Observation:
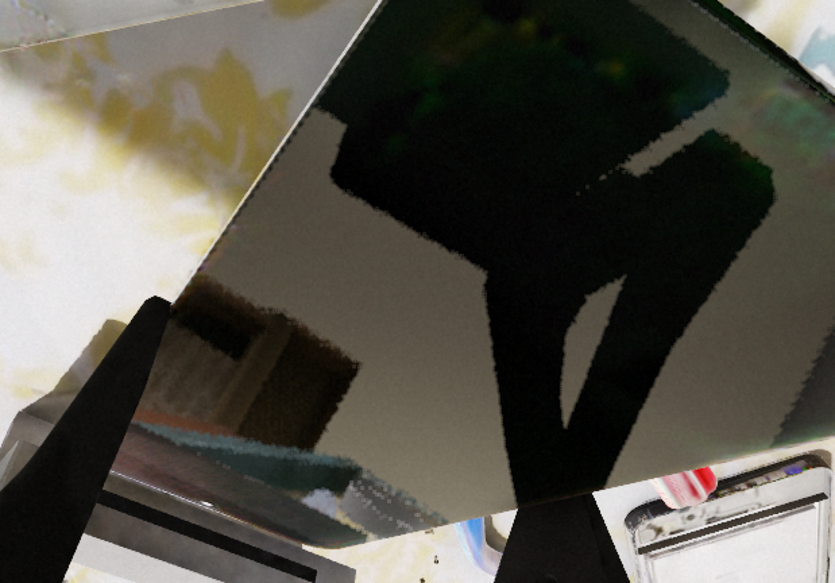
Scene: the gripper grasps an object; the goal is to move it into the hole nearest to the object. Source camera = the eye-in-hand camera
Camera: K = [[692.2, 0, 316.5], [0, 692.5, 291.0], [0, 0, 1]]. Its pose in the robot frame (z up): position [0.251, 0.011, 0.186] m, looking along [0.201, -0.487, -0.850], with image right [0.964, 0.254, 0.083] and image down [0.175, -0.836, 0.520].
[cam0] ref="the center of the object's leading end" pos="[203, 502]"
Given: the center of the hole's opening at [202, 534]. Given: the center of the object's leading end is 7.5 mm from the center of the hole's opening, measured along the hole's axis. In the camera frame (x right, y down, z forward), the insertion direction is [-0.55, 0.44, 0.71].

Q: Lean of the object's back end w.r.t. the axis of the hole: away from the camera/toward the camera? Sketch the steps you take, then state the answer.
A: If it were straight, the object would be seen about 28° from end-on
It's seen about 19° from end-on
Its back end leans 28 - 19 = 9° toward the camera, so its leading end points away from the camera
Final answer: toward

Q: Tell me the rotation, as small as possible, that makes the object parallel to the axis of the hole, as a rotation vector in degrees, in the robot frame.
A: [-5, 5, -6]

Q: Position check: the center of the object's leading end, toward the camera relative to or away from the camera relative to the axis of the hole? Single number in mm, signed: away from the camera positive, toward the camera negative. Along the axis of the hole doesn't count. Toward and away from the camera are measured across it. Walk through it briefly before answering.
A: Leading end at [203, 502], hole at [202, 534]
Gap along the axis ≈ 7.5 mm
Pushed straight in, it lands at [190, 508]
Its miss has a component of 1.1 px toward the camera
Scale that way ≈ 3.45 px/mm
Offset = 1.1 / 3.45 = 0.3 mm
Final answer: -0.3

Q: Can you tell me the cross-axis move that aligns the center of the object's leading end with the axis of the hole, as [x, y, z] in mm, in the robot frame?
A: [4.0, -3.8, 4.8]

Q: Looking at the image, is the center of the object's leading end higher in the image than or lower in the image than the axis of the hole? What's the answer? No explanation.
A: higher

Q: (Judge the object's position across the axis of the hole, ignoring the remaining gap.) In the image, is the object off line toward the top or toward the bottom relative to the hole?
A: Toward the top

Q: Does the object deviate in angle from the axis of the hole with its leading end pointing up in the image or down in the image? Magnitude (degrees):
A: 0°

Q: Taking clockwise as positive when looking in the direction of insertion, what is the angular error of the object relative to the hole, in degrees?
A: 2°

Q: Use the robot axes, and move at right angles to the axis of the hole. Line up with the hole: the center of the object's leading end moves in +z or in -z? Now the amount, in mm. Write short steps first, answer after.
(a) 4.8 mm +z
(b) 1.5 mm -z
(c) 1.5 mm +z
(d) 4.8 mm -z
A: Move down in the image ≈ 7.3 mm, along [0.51, -0.52, 0.68]
Move away from the camera ≈ 0.3 mm, along [0.80, 0.00, -0.60]
z: 7.3 × 0.68 + 0.3 × -0.6 = 4.8 mm
Final answer: a

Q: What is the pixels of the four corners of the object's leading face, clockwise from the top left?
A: [92, 455], [306, 538], [304, 546], [89, 463]

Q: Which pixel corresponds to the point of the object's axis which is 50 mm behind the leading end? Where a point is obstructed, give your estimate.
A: [278, 463]

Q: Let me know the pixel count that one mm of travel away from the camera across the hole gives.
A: 3.5

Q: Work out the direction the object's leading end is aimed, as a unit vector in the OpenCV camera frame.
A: [-0.44, 0.40, 0.80]

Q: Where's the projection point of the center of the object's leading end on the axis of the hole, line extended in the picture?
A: [214, 528]
